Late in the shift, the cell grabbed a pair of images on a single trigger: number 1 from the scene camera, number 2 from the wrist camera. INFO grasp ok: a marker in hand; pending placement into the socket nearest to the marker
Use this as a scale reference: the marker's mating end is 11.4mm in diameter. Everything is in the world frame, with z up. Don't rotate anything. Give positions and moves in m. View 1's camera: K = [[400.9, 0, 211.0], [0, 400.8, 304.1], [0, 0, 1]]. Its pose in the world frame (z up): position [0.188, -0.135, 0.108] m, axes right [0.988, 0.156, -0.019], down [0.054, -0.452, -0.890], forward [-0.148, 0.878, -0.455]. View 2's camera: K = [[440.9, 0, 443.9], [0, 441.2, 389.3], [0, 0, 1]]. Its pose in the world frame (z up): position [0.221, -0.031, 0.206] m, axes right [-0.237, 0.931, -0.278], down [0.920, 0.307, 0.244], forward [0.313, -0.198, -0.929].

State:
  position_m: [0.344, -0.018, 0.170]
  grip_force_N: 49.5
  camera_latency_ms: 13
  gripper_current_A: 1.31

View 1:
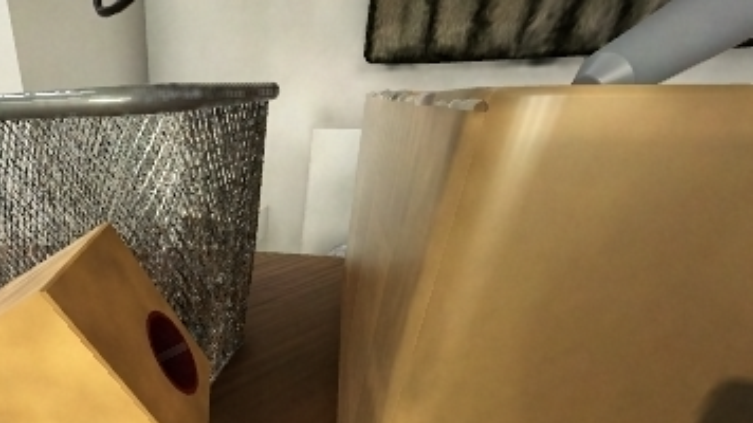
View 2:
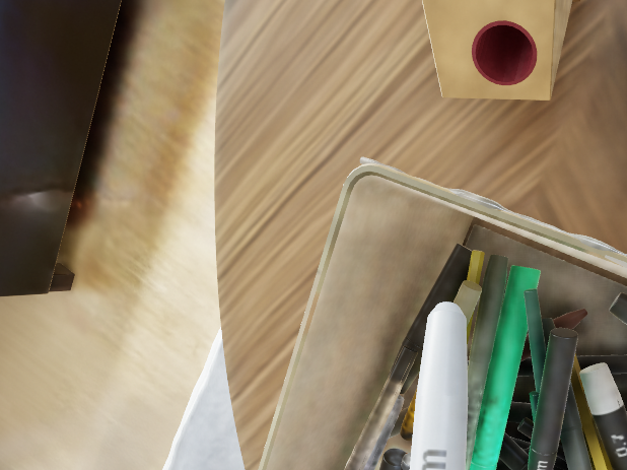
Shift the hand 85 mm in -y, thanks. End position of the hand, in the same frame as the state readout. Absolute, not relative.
[0.344, -0.103, 0.170]
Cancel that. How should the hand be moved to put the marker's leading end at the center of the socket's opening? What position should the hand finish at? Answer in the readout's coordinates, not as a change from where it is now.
[0.279, -0.031, 0.125]
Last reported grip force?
49.5 N
